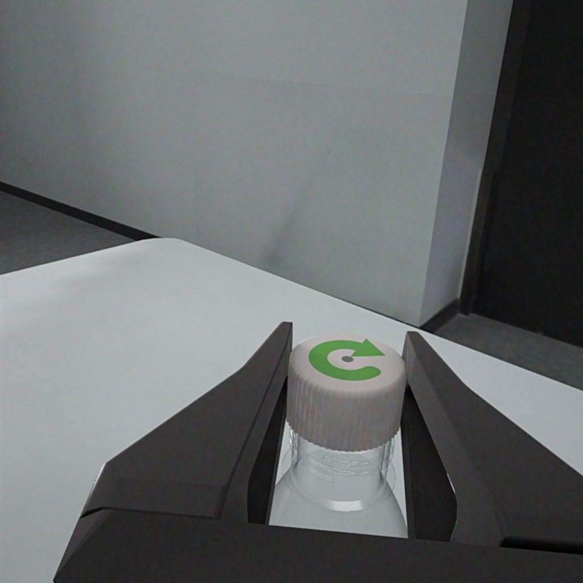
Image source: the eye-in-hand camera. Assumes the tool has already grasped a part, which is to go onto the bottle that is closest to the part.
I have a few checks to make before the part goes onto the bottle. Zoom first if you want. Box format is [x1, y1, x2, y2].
[250, 310, 440, 500]
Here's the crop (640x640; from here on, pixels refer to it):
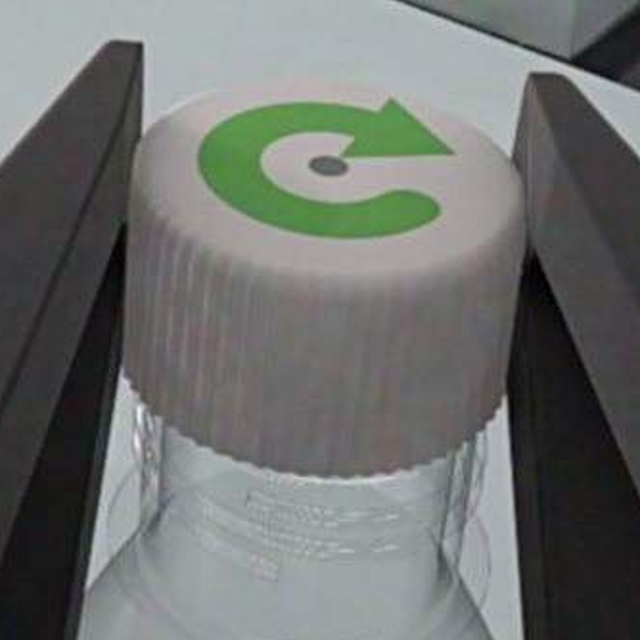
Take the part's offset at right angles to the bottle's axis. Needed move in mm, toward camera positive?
-1.5 mm
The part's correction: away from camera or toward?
Away from the camera.
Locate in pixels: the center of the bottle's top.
[313, 376]
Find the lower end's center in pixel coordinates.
[310, 348]
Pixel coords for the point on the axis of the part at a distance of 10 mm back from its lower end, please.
[321, 242]
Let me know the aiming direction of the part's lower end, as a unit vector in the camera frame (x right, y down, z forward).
[-0.05, 0.91, 0.41]
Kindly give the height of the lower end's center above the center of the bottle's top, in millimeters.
3.8
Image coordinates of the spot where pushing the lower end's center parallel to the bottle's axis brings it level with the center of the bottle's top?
[306, 386]
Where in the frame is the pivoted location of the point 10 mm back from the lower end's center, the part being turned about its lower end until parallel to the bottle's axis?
[320, 242]
